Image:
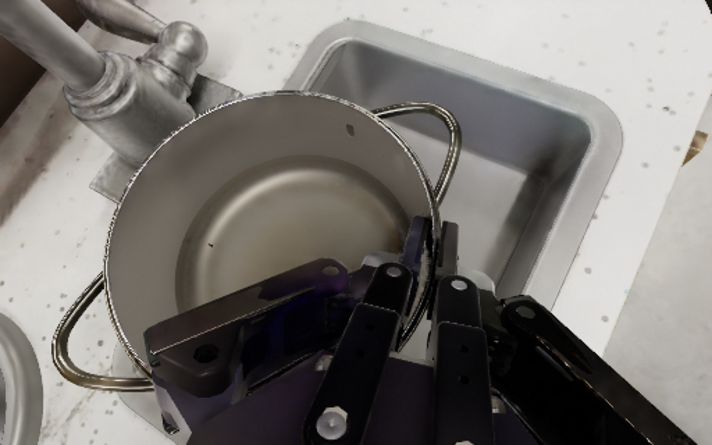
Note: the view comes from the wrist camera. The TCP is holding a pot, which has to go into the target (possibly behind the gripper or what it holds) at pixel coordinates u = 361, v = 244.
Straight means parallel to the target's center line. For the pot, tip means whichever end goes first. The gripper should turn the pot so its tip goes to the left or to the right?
So the tip goes to the right.
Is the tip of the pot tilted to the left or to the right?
The tip is tilted to the left.
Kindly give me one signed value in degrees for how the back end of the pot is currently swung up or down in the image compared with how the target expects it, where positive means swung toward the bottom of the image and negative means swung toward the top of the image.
-2°
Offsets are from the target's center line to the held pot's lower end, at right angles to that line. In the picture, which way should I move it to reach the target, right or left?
right
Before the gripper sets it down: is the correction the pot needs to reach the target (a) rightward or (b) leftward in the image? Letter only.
a
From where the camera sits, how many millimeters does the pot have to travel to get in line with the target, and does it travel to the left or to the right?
30 mm, to the right
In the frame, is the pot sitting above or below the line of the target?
Below
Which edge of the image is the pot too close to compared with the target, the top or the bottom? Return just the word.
bottom
